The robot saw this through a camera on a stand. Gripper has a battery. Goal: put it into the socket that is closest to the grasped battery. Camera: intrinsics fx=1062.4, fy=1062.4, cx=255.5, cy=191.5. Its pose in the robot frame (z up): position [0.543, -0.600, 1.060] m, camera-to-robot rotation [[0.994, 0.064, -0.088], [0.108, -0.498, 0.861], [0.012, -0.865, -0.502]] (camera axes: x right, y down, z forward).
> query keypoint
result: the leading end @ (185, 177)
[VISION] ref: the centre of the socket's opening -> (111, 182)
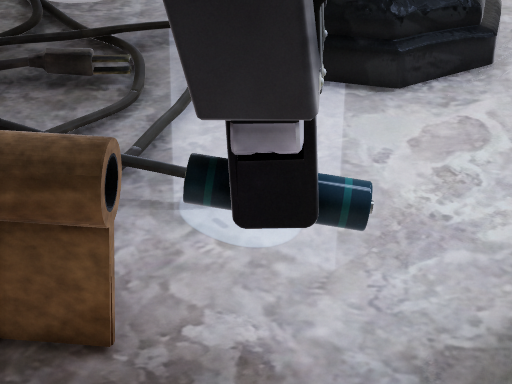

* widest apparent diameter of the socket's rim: 53 px
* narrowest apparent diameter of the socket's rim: 12 px

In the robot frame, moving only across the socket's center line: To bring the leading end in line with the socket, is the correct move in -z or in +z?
-z
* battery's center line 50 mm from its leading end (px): (370, 206)

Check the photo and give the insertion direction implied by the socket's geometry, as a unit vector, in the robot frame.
[-1.00, 0.00, 0.00]

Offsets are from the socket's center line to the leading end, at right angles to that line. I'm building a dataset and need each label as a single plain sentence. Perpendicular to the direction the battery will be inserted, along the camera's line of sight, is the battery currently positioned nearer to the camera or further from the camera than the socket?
It is positioned nearer to the camera.

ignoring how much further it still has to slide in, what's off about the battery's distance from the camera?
it's too close

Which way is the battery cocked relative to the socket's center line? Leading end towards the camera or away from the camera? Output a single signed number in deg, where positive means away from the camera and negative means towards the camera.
-5

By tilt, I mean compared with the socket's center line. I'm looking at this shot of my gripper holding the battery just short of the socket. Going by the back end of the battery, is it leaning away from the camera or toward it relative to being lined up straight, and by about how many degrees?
Away from the camera, 5°

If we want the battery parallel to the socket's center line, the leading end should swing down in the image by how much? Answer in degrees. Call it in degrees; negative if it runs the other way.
5

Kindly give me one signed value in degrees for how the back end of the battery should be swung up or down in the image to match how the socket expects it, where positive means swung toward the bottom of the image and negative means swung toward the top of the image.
-5°

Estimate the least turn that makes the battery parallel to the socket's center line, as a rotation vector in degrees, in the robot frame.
[0, -7, -2]

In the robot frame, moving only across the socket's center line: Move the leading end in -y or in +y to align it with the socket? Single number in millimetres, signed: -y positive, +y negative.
-0.5
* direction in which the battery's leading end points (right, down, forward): [-0.99, -0.16, 0.00]
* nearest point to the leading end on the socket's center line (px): (186, 187)
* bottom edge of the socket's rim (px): (109, 209)
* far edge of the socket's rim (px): (117, 182)
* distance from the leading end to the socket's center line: 3.4 mm
